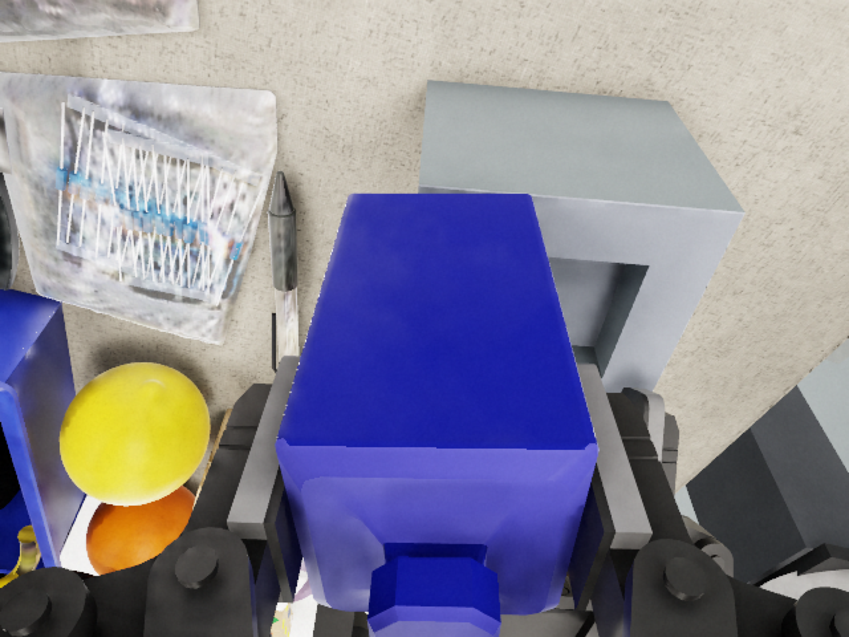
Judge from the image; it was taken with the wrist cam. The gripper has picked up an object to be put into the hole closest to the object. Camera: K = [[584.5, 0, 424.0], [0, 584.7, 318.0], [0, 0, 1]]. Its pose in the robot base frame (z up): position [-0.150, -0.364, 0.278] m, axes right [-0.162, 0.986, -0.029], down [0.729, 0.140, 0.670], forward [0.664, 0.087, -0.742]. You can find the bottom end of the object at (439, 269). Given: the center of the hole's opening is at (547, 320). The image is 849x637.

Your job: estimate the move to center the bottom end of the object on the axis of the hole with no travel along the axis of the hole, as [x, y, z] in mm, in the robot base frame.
[25.6, 39.4, 0.0]

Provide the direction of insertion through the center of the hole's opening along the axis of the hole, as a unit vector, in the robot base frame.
[0.00, 0.00, -1.00]

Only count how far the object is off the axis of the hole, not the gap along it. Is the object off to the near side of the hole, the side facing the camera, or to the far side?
near

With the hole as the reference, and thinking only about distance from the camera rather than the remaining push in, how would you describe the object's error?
Closer to the camera than the target

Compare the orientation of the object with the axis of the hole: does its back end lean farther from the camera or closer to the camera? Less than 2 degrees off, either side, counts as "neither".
closer

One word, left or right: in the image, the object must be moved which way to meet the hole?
right

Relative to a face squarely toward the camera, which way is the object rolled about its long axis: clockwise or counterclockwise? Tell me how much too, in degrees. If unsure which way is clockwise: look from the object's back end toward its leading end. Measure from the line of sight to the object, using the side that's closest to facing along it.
counterclockwise, 0.4 degrees

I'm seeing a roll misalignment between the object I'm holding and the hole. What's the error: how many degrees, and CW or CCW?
5.1° CCW

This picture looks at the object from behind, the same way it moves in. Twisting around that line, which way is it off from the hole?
Counterclockwise.

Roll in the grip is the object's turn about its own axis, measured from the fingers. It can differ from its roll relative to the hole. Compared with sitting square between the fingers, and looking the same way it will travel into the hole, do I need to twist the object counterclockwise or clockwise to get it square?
clockwise

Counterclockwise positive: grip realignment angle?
-1.8°

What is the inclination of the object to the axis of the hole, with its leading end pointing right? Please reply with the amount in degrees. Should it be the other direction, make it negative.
-0.8
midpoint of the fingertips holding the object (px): (437, 410)
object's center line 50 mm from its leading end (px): (437, 409)
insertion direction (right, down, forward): [0.03, -0.67, 0.74]
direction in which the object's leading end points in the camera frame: [0.03, -0.61, 0.79]
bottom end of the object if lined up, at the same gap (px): (554, 356)
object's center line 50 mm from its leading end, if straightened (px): (436, 422)
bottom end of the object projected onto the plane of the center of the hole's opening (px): (439, 235)
